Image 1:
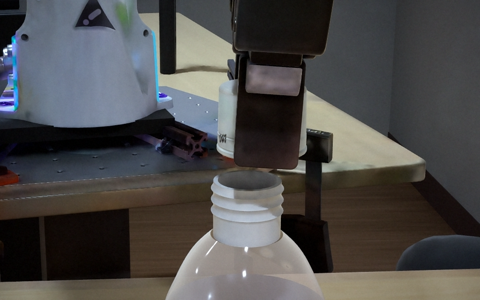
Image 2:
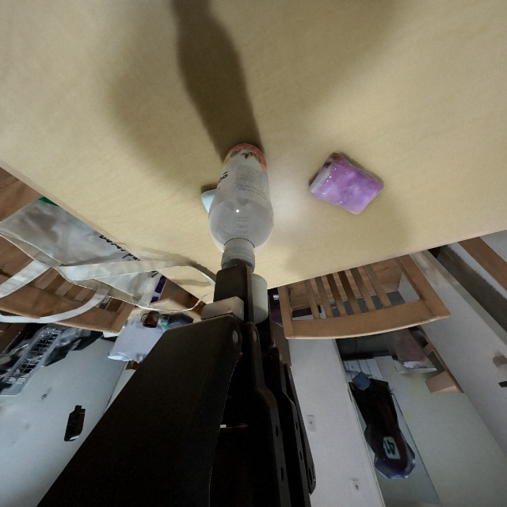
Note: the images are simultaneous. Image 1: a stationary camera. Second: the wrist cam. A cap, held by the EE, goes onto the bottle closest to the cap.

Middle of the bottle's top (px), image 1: [247, 180]
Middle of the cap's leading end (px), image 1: [261, 149]
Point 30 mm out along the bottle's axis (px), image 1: [248, 100]
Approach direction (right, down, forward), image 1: [-0.01, 0.96, 0.28]
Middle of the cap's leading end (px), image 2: [245, 285]
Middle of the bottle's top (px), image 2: [237, 269]
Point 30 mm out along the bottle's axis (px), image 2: [235, 305]
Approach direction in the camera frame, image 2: [0.00, -0.74, 0.68]
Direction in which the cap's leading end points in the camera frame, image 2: [0.00, -0.73, 0.68]
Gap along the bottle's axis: 13 mm
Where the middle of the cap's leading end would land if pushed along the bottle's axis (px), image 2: [245, 270]
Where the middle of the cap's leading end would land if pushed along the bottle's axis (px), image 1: [260, 183]

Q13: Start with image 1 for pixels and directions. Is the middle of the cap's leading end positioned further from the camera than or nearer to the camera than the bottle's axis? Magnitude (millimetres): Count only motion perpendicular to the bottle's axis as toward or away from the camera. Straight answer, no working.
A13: 4 mm nearer

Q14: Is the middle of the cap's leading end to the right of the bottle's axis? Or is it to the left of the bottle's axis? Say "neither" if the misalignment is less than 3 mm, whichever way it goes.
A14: Right
